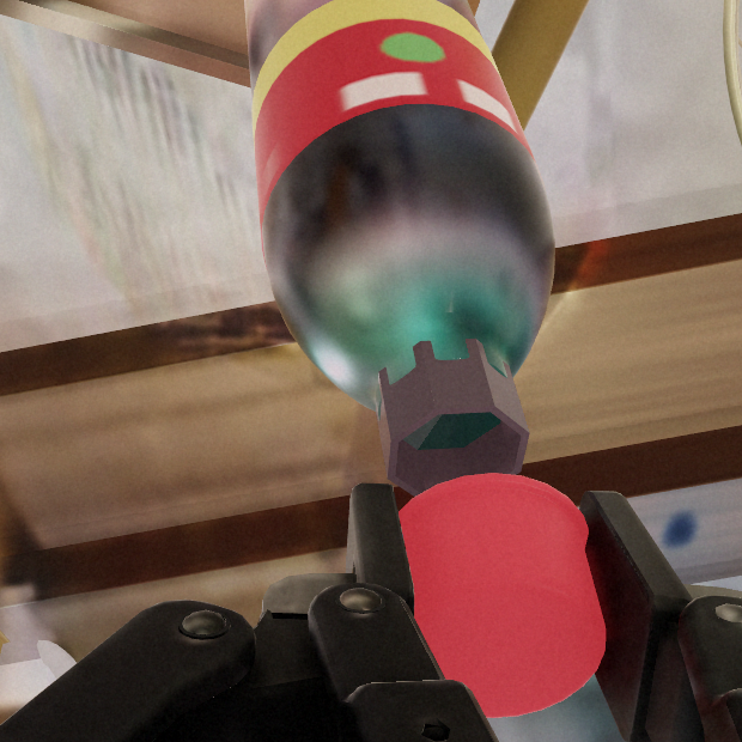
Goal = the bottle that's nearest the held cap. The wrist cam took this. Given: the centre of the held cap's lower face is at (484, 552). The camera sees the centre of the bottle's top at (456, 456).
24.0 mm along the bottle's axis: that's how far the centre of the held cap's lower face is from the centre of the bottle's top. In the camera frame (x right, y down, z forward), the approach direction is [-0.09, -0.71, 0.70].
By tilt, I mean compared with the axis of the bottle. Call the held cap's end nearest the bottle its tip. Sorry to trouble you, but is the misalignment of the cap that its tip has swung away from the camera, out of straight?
Yes

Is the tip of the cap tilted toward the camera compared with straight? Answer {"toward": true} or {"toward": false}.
{"toward": false}

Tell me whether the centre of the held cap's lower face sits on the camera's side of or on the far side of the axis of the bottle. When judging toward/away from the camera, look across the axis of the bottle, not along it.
camera's side

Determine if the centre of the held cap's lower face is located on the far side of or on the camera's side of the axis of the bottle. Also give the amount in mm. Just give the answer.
4 mm to the camera's side

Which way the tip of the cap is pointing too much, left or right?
It points too much to the right.

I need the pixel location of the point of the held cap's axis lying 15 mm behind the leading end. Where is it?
(496, 624)

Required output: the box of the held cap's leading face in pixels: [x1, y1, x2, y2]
[379, 471, 589, 624]

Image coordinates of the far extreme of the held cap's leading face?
(500, 622)

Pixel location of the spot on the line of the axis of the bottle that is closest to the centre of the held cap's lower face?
(484, 566)

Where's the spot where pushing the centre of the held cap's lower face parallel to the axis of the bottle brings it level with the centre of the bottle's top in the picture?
(456, 441)

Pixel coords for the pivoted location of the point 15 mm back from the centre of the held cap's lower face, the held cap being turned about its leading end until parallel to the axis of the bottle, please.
(504, 633)
